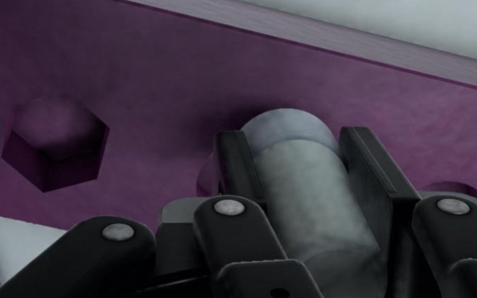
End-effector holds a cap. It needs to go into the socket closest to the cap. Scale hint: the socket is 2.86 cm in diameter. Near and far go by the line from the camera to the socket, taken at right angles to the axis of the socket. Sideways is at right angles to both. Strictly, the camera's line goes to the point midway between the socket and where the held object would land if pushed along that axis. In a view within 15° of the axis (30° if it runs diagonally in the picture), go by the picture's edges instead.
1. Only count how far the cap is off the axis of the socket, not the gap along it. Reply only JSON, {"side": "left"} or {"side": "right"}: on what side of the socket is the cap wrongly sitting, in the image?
{"side": "right"}
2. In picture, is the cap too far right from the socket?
Yes
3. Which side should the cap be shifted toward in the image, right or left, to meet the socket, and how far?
Left, 9 mm
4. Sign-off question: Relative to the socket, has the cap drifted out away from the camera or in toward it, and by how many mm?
In toward the camera, 12 mm
